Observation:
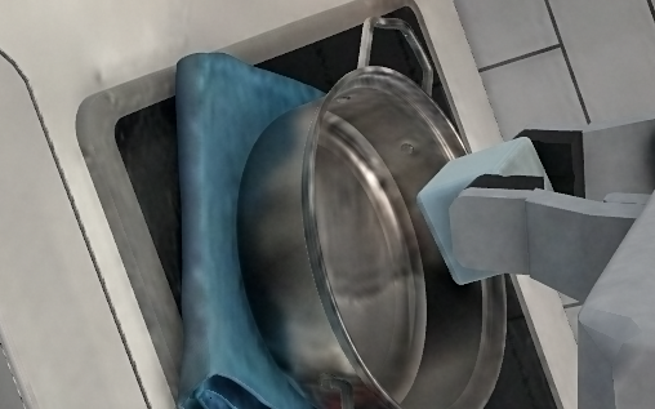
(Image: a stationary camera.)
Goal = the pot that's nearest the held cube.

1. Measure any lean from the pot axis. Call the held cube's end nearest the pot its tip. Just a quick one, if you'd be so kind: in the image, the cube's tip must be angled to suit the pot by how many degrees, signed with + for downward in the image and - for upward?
-2°
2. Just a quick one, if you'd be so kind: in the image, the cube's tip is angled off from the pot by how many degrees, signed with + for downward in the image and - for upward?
+2°
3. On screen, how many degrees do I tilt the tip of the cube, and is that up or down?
2°, up
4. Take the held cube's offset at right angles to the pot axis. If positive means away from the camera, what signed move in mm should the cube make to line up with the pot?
+33.9 mm
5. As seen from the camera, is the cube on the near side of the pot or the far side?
near
